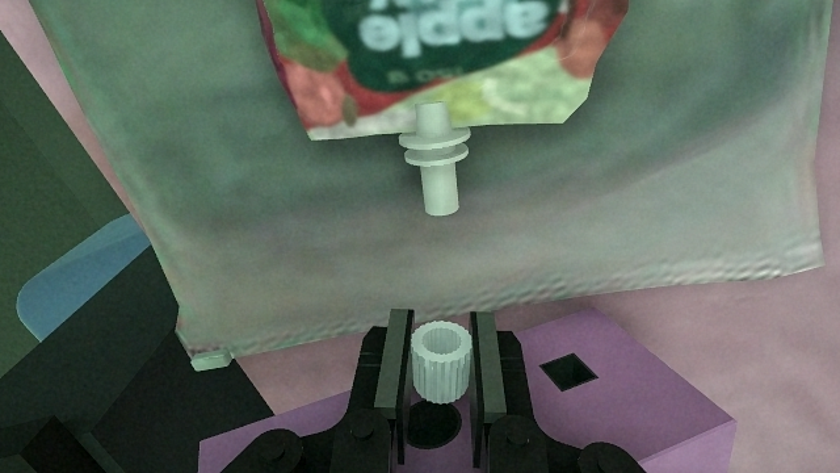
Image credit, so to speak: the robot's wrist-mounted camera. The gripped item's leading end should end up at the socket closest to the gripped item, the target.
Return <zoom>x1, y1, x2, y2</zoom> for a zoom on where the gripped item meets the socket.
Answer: <zoom>380, 313, 540, 473</zoom>
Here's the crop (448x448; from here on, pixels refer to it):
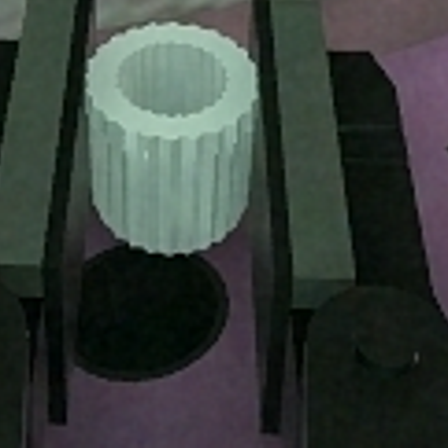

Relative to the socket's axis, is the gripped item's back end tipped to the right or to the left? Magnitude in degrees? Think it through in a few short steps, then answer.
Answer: Leading end at (169, 204)
10 mm back along its center line: (171, 132)
If it were straight, that would be at (158, 129)
The difference has a component of 11.7 px to the right
At about 9.97 px/mm, that's 11.7 / 9.97 = 1.2 mm
Its back end leans asin(1.2 / 10) = 7° that way, so its leading end points to the left
Answer: right, 7 degrees

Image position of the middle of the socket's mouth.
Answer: (139, 308)

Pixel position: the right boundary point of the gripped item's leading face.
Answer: (244, 198)

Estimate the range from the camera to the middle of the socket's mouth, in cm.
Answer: 16.6 cm

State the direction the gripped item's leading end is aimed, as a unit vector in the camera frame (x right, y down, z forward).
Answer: [0.01, 0.87, 0.49]

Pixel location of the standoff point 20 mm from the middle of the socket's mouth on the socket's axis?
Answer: (115, 167)

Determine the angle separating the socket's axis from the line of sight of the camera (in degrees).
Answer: 44 degrees

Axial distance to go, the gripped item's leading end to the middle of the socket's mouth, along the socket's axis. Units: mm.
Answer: 14.7 mm

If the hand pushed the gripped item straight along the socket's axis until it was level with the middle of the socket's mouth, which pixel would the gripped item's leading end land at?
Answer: (184, 306)
